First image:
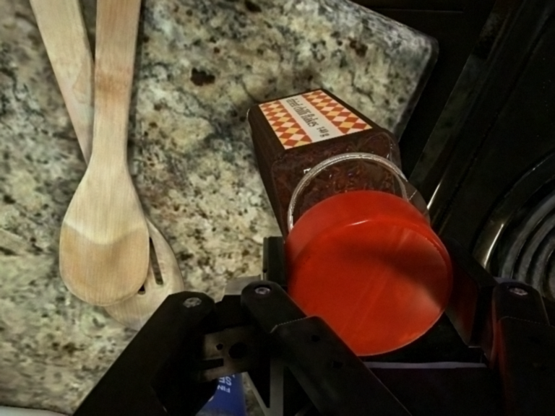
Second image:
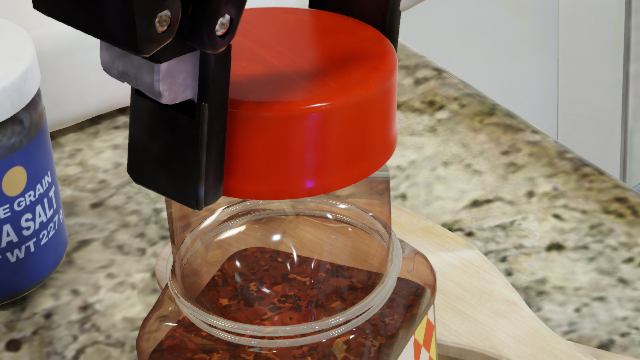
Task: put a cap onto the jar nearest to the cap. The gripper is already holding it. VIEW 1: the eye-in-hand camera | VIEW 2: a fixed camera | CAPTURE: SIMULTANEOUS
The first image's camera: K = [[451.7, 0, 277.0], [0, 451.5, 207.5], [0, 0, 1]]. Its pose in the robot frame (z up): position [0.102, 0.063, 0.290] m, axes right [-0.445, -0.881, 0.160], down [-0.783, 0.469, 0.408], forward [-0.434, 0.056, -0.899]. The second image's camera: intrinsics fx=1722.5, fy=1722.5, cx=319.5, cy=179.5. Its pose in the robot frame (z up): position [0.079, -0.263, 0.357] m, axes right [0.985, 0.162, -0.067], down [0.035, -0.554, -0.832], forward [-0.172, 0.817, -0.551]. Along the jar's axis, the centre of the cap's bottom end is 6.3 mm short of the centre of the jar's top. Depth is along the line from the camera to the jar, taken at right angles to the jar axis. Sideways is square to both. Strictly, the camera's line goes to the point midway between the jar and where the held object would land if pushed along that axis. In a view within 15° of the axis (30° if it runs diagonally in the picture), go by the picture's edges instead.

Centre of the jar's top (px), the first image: [367, 237]
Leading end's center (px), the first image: [357, 259]
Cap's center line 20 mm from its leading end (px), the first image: [369, 290]
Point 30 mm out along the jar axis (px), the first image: [399, 280]
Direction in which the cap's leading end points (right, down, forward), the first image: [-0.03, -0.41, 0.91]
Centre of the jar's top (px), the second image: [277, 184]
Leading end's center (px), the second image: [272, 141]
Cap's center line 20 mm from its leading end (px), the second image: [271, 59]
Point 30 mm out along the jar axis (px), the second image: [265, 67]
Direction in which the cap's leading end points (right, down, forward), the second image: [-0.01, 0.89, 0.46]
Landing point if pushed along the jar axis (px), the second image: [274, 165]
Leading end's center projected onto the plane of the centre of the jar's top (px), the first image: [352, 250]
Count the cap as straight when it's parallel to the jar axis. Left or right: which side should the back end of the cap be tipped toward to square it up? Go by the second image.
Left
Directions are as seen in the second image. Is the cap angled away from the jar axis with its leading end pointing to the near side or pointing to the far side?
Near side
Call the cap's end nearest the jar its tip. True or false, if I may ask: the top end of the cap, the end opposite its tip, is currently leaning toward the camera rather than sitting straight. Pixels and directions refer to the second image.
False
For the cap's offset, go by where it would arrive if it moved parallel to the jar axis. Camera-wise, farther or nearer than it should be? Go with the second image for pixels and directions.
Farther
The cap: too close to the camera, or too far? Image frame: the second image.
Too far
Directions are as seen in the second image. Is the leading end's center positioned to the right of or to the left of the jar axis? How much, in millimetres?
0 mm
